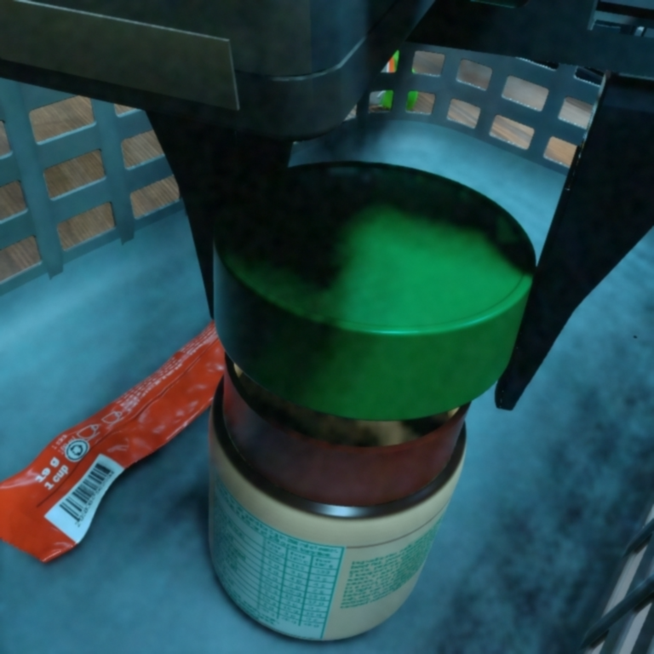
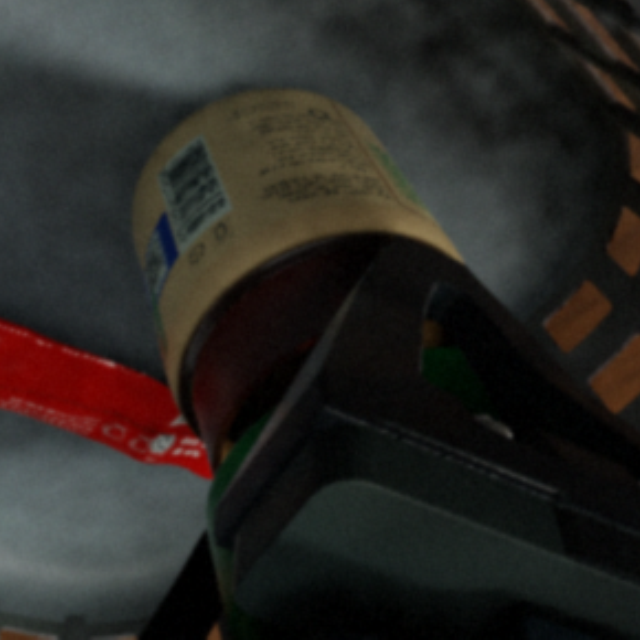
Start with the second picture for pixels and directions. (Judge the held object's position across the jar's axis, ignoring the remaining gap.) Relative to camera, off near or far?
Near
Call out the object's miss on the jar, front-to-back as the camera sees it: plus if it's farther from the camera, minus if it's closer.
-1 mm
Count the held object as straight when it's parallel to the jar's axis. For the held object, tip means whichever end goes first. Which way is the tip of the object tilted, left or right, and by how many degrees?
Right, 3 degrees
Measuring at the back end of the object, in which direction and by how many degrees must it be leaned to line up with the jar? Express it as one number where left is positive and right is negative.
-3°
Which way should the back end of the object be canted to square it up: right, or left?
It should be canted right.
